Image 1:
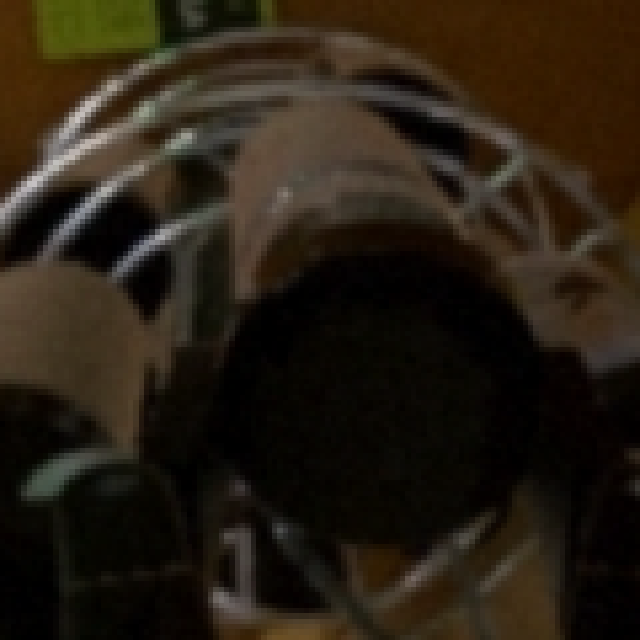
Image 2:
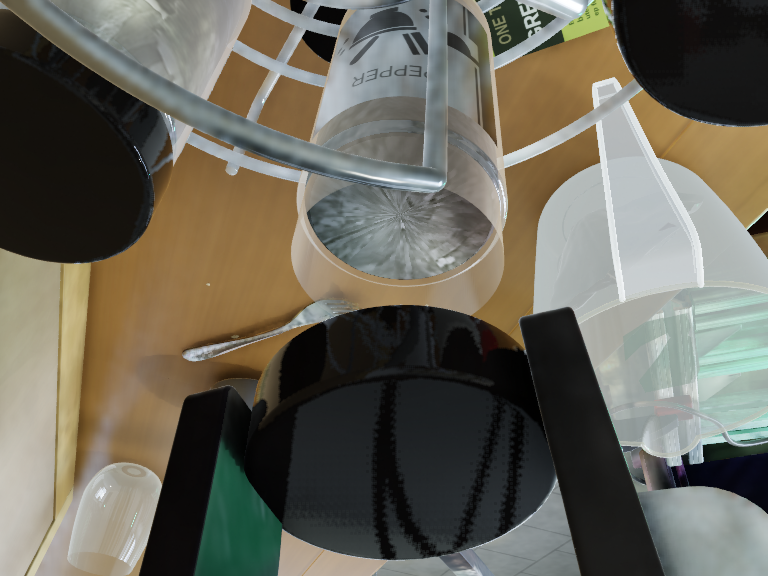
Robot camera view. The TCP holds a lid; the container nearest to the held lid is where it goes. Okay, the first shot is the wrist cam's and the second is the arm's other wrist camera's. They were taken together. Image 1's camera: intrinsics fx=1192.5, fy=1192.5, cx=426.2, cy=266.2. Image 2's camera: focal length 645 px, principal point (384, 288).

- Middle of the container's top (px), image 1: (358, 281)
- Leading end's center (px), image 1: (382, 366)
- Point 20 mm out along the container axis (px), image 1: (371, 319)
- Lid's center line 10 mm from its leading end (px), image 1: (383, 401)
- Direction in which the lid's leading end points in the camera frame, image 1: [-0.04, -0.38, 0.92]
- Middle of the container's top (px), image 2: (400, 216)
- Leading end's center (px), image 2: (399, 412)
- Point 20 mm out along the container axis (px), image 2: (395, 287)
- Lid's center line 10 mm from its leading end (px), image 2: (402, 467)
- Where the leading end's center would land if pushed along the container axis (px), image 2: (410, 222)
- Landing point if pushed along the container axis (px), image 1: (349, 271)

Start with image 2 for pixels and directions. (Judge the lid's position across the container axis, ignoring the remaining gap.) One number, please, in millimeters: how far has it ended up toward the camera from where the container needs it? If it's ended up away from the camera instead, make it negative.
-1 mm

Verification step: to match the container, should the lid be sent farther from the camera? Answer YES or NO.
NO

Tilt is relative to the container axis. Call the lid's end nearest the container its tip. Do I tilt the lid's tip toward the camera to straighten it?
Yes.

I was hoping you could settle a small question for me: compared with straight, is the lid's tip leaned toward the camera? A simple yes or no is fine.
No

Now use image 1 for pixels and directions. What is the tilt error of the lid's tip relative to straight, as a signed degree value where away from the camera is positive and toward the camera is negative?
-2.9°

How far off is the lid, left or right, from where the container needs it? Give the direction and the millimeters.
1 mm left
